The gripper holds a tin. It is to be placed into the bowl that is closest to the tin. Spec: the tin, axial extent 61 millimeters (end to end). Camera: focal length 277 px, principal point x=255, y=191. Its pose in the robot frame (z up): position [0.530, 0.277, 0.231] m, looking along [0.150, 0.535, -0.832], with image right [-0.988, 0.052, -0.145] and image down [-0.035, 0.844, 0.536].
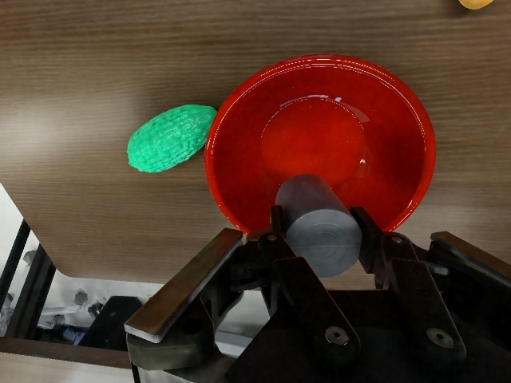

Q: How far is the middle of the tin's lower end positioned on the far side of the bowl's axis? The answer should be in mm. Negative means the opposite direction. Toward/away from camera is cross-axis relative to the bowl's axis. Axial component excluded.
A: 15.7

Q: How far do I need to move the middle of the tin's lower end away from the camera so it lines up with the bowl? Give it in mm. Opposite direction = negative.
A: -15.7

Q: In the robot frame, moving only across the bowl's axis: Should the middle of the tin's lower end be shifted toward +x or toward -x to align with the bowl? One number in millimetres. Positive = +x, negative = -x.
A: -4.7

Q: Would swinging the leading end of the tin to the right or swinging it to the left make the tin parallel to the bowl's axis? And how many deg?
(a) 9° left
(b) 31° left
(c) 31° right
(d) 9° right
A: d

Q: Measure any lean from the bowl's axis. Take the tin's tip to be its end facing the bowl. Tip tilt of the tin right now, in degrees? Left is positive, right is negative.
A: +9°

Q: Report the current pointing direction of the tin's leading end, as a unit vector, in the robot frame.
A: [0.15, 0.20, -0.97]

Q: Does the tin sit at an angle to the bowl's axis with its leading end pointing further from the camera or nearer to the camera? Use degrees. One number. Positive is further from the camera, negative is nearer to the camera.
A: 11

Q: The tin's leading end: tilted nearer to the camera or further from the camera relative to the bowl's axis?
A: further

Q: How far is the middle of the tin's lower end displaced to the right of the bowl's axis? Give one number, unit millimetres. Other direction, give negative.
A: -5.8

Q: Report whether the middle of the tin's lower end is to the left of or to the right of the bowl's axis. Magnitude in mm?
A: left, 5.8 mm

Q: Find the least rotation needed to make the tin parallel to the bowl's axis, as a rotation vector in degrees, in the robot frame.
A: [-11, 9, 0]

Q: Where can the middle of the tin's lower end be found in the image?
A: x=304, y=201

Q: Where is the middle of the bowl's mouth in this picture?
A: x=311, y=177

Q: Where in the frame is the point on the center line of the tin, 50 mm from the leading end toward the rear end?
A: x=318, y=236

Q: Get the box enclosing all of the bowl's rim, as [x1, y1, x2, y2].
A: [211, 65, 427, 252]

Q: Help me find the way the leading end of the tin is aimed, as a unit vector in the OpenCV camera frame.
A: [0.00, -0.36, 0.93]

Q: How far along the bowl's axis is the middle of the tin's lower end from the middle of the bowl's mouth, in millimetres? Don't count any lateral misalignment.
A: 7.3 mm

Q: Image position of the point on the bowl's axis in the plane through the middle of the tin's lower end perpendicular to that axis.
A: x=311, y=183

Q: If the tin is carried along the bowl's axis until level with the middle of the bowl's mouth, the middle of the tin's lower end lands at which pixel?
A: x=304, y=196

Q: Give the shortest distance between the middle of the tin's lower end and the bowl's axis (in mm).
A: 16.7 mm
